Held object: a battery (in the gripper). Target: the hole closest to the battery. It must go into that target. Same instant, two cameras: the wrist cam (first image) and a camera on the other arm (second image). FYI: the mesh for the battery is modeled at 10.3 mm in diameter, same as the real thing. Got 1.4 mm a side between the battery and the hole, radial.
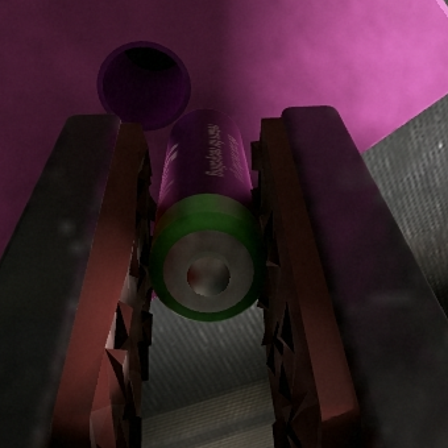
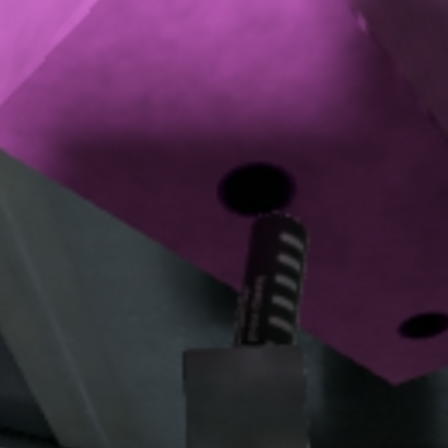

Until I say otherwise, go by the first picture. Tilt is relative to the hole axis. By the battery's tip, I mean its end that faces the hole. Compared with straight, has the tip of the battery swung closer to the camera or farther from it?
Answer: farther

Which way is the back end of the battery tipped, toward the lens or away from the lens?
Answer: Toward the lens

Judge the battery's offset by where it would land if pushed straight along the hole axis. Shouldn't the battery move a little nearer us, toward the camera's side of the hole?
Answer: Yes

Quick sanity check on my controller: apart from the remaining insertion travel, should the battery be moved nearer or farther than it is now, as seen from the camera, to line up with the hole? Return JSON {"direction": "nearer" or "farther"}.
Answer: {"direction": "nearer"}

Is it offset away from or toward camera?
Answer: Away

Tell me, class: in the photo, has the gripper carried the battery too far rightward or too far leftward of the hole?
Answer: It has carried it too far rightward.

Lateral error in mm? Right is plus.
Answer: 10.0 mm
